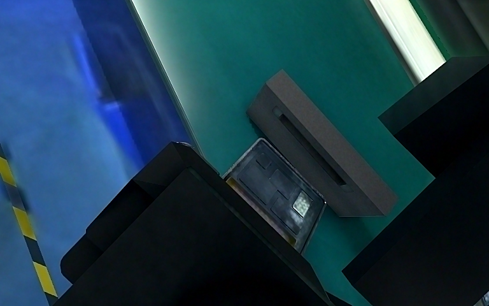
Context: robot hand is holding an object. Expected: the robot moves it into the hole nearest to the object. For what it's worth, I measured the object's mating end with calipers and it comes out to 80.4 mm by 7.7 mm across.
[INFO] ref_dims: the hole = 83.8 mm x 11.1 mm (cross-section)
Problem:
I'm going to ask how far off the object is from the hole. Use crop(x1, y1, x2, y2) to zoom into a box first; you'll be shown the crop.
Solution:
crop(220, 50, 380, 210)
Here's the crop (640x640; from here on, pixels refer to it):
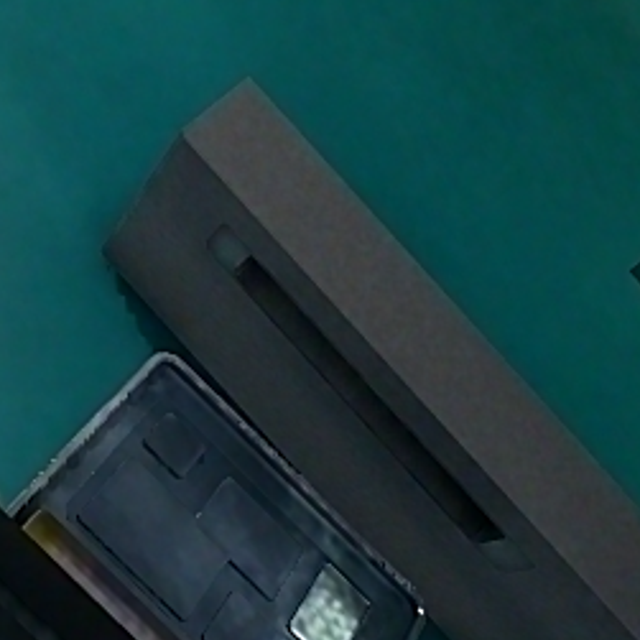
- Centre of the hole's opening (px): (365, 402)
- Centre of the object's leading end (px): (290, 481)
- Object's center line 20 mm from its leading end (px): (250, 540)
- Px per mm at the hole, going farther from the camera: 2.4
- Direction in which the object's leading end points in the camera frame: [0.53, -0.55, 0.64]
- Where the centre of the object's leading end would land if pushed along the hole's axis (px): (366, 403)
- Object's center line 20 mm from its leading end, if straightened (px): (230, 544)
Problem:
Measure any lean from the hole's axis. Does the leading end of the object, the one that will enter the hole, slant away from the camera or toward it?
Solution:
away
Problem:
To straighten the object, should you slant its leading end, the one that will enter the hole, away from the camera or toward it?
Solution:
toward
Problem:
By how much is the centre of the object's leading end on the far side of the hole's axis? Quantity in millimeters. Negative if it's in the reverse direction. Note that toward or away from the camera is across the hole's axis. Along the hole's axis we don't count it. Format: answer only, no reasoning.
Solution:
0.3
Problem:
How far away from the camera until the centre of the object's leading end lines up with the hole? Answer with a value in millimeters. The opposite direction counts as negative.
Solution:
-0.3
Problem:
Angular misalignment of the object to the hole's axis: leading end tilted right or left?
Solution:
Left
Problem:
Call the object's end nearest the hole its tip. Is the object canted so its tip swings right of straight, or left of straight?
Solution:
Left
